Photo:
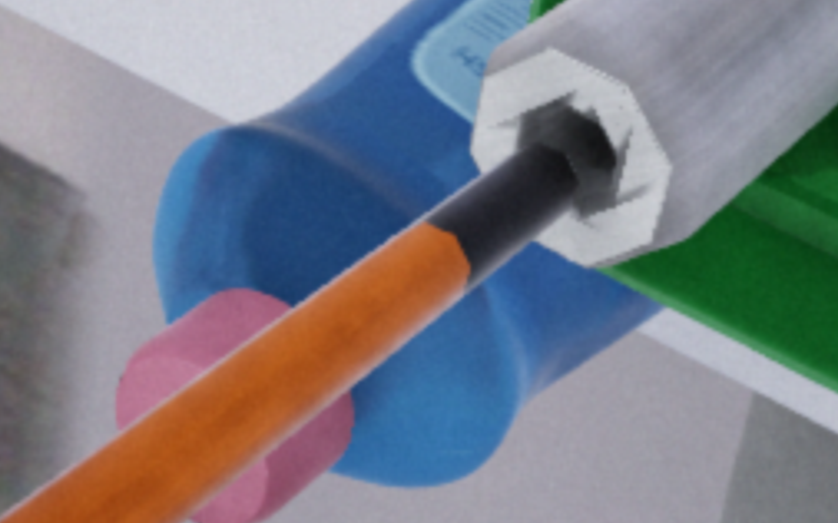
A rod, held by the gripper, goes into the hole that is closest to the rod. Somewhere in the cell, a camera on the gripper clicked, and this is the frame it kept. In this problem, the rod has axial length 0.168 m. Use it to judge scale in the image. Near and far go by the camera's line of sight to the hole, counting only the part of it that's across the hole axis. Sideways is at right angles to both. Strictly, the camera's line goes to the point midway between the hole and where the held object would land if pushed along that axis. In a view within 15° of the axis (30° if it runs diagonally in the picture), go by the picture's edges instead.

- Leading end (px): [553, 172]
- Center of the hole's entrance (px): [567, 159]
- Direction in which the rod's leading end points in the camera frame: [0.38, -0.23, 0.90]
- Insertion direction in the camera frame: [0.53, -0.36, 0.77]
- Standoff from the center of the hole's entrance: 2.4 mm
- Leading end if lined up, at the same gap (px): [553, 170]
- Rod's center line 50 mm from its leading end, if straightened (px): [217, 433]
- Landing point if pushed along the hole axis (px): [566, 161]

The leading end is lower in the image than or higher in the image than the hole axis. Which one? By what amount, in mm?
Lower, 0.1 mm

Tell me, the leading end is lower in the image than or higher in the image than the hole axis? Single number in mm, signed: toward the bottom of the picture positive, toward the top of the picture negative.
0.1

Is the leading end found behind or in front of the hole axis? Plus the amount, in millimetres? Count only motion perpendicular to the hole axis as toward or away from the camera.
Behind, 0.2 mm

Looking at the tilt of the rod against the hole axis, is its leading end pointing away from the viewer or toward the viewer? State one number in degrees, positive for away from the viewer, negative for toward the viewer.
13

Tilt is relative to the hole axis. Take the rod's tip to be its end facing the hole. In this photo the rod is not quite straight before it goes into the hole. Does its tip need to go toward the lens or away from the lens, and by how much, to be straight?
Toward the lens, 13°
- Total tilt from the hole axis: 13°
